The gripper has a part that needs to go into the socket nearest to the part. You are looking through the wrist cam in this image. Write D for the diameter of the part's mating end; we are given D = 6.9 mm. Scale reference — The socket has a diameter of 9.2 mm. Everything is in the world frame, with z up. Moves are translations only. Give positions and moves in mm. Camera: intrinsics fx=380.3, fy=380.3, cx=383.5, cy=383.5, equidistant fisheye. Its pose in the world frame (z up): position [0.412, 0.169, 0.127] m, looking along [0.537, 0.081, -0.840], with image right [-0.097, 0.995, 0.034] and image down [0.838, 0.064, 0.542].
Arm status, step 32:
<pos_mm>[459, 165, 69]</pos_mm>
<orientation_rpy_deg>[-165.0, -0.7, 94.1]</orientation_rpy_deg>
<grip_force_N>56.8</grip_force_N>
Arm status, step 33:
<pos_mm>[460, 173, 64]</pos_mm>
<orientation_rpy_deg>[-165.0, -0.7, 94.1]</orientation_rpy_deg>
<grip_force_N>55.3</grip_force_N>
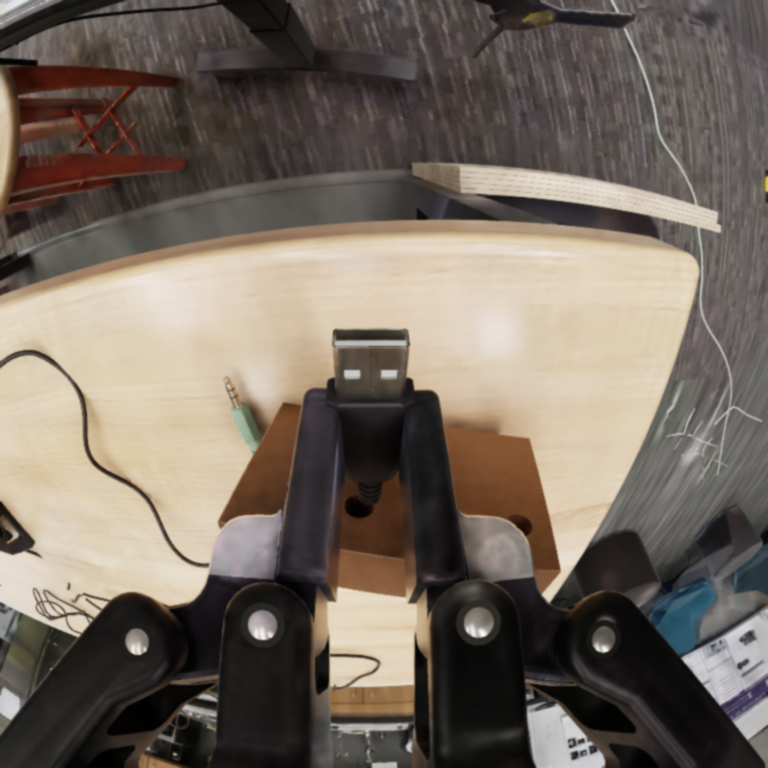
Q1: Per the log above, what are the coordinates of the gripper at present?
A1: [460, 173, 64]

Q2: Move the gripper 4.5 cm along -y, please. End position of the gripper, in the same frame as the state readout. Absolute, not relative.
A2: [460, 128, 64]

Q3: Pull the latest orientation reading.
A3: [-165.0, -0.7, 94.1]

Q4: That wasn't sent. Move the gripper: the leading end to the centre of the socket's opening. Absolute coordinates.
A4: [473, 171, 58]

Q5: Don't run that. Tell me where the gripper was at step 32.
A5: [459, 165, 69]
